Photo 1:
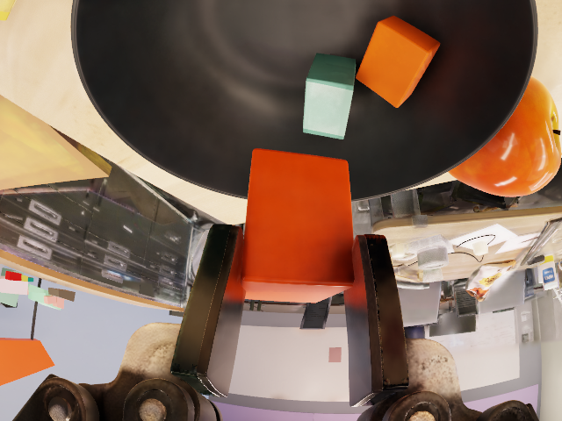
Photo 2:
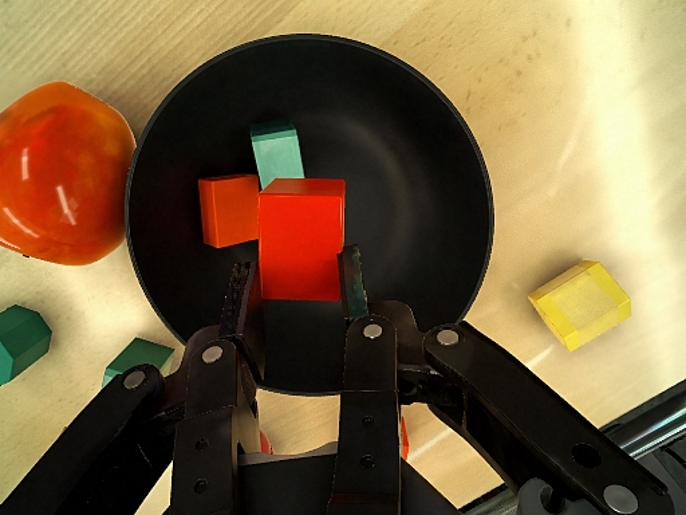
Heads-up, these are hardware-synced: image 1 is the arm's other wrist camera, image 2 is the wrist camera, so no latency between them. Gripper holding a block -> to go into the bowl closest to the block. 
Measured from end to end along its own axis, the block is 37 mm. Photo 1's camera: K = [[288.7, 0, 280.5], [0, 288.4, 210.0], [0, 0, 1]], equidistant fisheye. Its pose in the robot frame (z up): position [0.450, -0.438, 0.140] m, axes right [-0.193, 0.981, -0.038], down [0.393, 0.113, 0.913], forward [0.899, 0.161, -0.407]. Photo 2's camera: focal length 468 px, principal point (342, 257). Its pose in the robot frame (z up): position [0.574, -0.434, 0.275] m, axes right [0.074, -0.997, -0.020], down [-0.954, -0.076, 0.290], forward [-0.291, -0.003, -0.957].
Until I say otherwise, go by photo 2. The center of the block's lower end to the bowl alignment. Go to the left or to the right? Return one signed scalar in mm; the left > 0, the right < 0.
3.2

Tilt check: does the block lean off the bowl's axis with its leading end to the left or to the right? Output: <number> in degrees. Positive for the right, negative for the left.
-1

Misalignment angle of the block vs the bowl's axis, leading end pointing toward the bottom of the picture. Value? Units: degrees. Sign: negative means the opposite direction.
-1

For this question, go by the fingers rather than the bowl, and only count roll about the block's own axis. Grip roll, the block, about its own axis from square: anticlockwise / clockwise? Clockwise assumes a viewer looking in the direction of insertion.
clockwise

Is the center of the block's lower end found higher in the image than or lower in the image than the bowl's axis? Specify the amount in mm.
higher, 11.8 mm
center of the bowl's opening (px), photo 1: (306, 102)
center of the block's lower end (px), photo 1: (291, 183)
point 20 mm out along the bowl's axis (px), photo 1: (307, 147)
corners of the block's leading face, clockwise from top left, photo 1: (253, 146), (348, 158), (317, 210), (247, 202)
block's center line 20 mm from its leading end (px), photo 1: (289, 240)
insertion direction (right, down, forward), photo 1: [0.04, -0.91, 0.41]
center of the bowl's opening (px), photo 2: (308, 235)
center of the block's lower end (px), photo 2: (309, 223)
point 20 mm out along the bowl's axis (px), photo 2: (304, 247)
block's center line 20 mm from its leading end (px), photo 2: (305, 236)
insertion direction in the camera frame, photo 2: [0.02, -0.29, 0.96]
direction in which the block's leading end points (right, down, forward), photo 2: [0.01, -0.30, 0.95]
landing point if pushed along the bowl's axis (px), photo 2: (314, 210)
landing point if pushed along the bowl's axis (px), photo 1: (292, 122)
